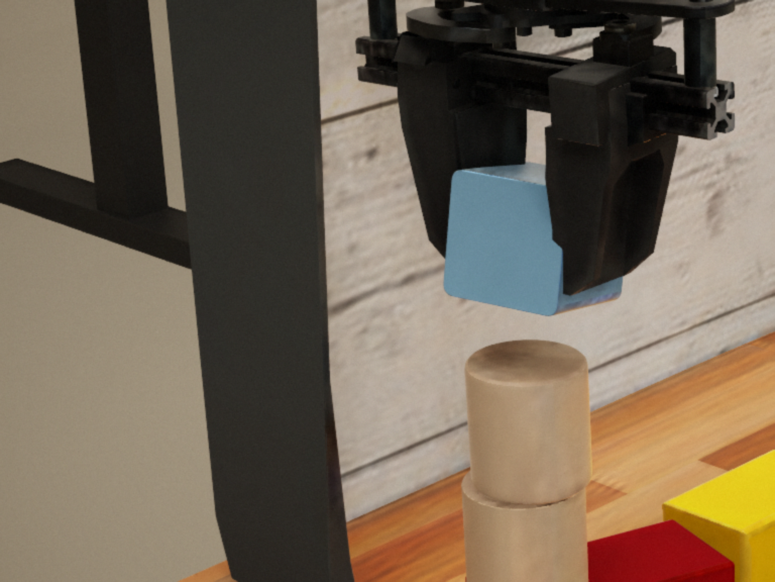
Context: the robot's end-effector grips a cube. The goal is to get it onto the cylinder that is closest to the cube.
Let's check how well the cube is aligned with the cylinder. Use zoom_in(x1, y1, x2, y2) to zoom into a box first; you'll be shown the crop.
zoom_in(370, 100, 720, 450)
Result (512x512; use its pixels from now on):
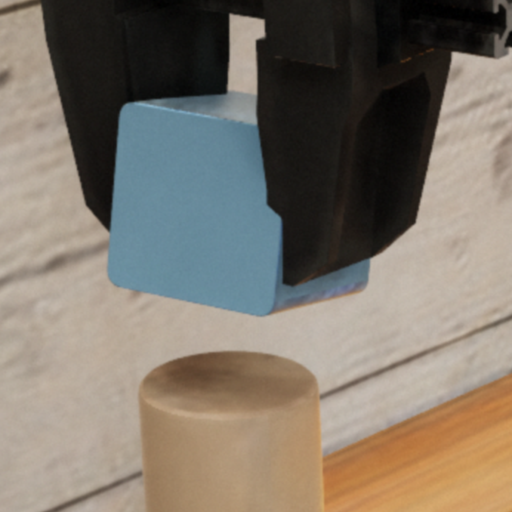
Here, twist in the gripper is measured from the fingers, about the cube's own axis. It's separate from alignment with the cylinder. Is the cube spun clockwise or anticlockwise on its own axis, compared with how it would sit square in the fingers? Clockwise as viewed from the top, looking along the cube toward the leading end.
anticlockwise
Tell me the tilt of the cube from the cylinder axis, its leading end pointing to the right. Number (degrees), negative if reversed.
-7
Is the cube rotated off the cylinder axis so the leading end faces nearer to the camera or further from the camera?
nearer
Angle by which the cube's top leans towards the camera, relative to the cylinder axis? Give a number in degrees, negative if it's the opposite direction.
-9
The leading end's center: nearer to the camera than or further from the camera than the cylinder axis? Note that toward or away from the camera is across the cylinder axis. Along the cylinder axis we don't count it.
nearer
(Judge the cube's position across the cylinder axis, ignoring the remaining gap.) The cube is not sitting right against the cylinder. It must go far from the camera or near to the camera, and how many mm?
Far from the camera, by 1.9 mm.
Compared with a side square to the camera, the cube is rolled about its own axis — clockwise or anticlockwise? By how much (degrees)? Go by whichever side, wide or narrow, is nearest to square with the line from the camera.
clockwise, 30°
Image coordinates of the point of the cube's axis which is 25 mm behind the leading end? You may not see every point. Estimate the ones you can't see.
[251, 132]
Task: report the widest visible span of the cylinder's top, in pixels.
179 px
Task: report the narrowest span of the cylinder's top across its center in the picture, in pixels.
66 px
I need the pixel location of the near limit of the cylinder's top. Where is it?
[228, 414]
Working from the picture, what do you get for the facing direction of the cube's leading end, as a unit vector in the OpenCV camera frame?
[-0.07, 0.98, 0.20]
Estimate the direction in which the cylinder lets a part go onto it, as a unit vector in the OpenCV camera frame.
[0.06, 0.94, 0.34]
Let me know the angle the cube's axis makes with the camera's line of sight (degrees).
79°
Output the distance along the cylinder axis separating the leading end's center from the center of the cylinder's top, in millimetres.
15.8 mm
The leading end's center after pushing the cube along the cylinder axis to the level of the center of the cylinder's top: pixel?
[240, 384]
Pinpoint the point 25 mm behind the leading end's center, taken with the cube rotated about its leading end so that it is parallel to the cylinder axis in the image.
[231, 137]
